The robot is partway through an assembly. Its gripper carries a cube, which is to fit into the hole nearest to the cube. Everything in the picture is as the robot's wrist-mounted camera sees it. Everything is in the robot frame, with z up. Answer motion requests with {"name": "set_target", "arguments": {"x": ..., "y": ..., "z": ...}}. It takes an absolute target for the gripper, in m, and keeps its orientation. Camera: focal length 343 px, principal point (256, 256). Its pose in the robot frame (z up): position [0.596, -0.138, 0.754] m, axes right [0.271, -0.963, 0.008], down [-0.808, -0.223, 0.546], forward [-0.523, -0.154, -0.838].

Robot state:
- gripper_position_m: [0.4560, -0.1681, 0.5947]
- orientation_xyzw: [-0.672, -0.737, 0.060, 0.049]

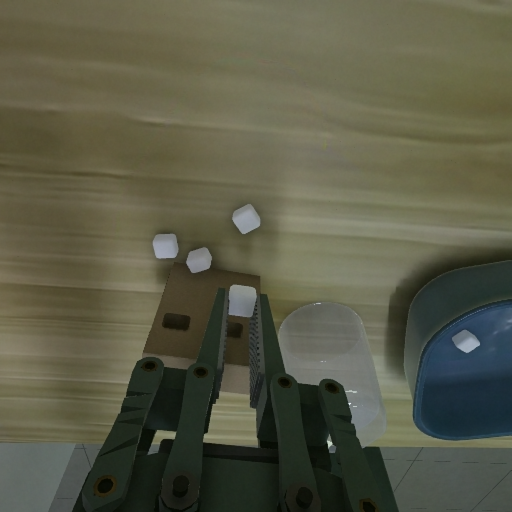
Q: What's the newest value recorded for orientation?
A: [-0.672, -0.737, 0.060, 0.049]

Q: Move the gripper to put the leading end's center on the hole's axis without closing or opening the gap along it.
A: {"name": "set_target", "arguments": {"x": 0.4558, "y": -0.1658, "z": 0.5880}}
